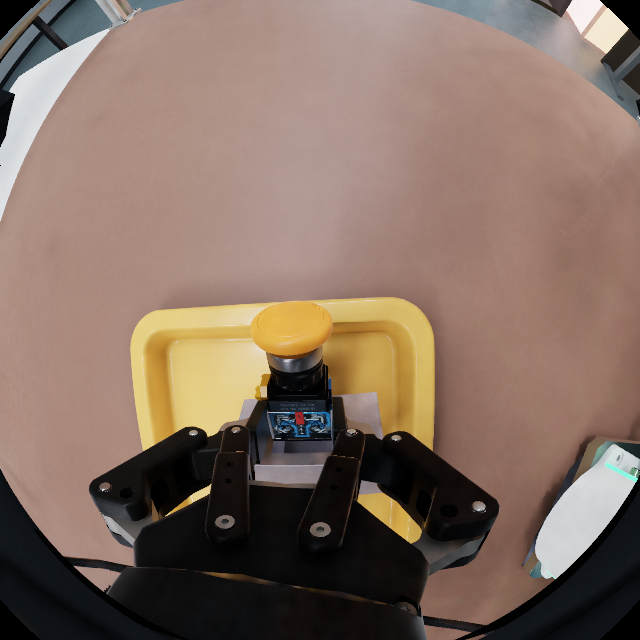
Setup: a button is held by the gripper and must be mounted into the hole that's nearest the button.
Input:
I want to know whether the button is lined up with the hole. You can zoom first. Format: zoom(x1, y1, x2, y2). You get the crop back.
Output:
zoom(180, 280, 420, 520)
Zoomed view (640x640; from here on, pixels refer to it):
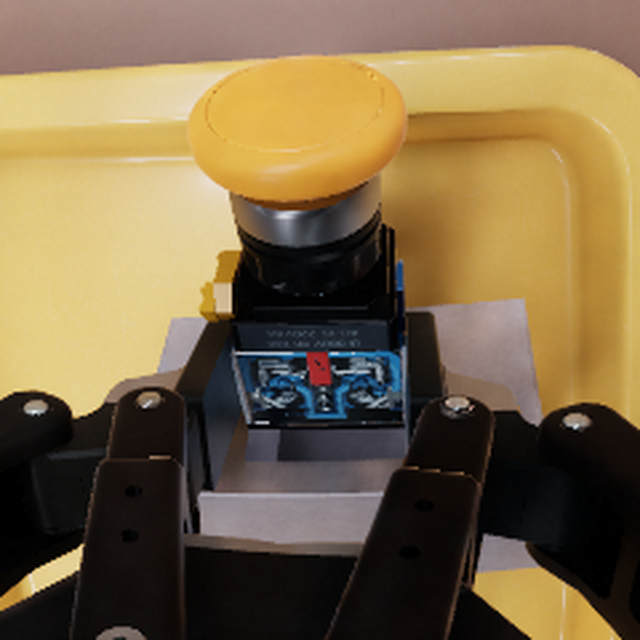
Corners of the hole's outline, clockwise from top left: [260, 359], [414, 352], [416, 457], [244, 462]
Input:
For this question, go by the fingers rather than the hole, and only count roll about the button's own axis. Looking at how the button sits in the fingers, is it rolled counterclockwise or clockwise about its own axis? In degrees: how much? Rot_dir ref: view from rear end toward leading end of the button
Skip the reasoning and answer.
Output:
Counterclockwise, 1°
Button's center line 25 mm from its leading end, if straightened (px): [312, 312]
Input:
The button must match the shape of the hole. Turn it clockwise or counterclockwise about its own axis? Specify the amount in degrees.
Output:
Clockwise, 1°
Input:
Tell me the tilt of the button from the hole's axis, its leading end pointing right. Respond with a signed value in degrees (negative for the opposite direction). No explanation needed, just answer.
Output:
-4
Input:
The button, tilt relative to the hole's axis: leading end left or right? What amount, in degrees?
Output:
Left, 4°
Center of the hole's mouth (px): [332, 406]
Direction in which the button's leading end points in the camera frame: [0.05, 0.85, 0.52]
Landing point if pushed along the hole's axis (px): [333, 391]
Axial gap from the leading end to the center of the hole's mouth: 0.0039 m
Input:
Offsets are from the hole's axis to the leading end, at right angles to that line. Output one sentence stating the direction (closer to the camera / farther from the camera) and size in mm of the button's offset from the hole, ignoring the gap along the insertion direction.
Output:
The button is 4.3 mm farther from the camera.
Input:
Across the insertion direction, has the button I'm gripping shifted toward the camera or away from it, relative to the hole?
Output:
It has shifted away from the camera.
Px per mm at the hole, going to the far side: 3.4
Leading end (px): [330, 382]
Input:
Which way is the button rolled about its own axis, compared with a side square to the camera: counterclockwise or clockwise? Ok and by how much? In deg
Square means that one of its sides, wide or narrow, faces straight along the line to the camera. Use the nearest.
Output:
Clockwise, 9°
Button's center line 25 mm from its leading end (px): [320, 310]
